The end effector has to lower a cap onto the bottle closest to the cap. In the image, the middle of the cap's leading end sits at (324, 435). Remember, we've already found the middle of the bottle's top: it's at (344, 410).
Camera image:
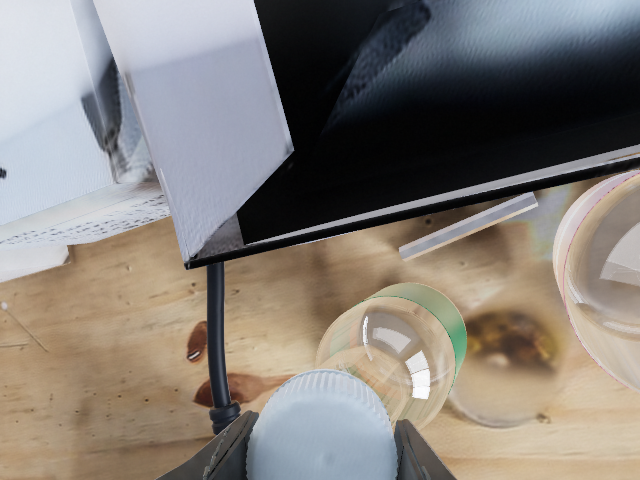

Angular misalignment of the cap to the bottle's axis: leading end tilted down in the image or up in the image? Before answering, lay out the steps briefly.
Leading end at (324, 435)
20 mm back along its center line: (321, 461)
If it were straight, that would be at (294, 470)
The difference has a component of 11.1 px up in the image
At about 4.68 px/mm, that's 11.1 / 4.68 = 2.4 mm
Its rear end leans asin(2.4 / 20) = 7° that way, so its leading end points down in the image
Final answer: down
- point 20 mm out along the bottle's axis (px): (320, 439)
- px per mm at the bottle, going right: 3.7
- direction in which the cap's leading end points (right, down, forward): [0.04, 0.05, 1.00]
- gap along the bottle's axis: 16.6 mm
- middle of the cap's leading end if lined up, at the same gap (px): (325, 433)
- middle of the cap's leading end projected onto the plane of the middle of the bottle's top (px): (344, 412)
